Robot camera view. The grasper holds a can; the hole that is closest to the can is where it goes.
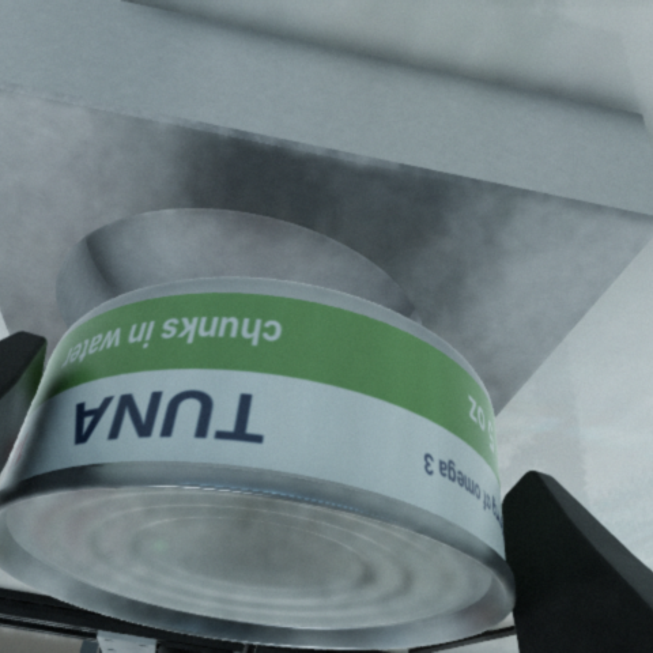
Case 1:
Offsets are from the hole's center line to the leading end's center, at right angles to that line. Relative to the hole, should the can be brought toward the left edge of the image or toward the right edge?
It should be brought toward the left edge.
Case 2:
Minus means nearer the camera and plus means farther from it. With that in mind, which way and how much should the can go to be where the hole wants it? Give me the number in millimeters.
+17.0 mm
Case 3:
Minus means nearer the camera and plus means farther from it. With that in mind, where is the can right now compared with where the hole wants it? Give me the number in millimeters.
-17.0 mm
